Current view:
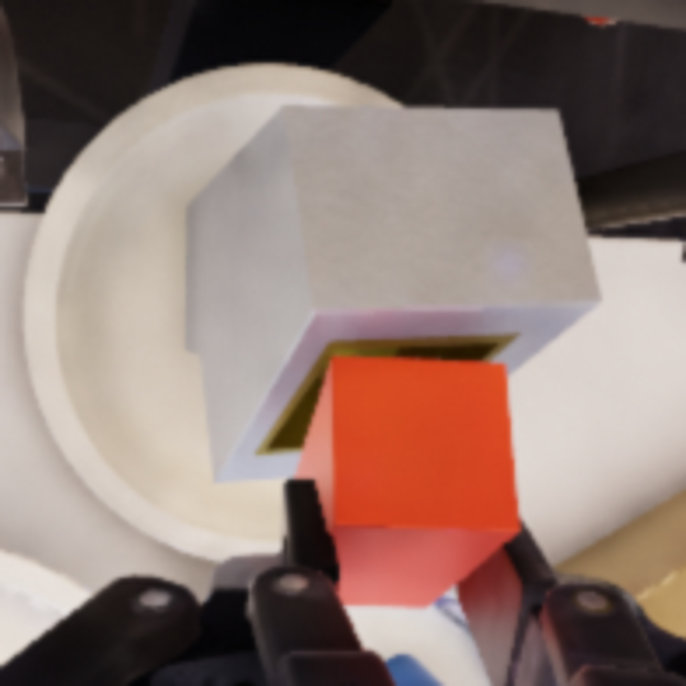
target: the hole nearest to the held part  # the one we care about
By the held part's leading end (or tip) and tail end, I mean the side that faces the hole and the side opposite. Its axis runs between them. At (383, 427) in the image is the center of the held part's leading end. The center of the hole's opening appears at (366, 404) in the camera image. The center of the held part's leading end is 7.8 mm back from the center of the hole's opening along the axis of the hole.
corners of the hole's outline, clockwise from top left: (334, 349), (500, 343), (389, 442), (264, 450)
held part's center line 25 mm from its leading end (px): (388, 552)
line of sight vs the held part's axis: 67°
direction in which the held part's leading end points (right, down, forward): [0.01, -0.94, 0.35]
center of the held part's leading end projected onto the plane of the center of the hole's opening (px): (377, 389)

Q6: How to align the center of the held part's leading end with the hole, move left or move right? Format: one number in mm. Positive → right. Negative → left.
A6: -2.7

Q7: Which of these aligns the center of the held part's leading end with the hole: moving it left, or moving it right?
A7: left

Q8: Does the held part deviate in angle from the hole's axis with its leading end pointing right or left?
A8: right

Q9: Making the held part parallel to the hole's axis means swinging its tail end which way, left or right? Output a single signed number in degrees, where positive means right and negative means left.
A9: 7

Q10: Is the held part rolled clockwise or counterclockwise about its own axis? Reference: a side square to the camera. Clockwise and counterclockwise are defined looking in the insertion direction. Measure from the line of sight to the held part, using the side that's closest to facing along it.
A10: clockwise

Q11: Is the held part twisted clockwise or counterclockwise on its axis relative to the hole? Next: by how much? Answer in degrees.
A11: counterclockwise, 7°

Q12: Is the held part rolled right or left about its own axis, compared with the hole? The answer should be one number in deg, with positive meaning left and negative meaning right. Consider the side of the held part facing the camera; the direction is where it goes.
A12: 7

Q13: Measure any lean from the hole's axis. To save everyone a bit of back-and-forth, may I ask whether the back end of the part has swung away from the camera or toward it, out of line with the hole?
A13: Toward

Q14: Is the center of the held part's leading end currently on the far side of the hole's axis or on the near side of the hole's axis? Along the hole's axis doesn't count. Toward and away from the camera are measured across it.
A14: near side
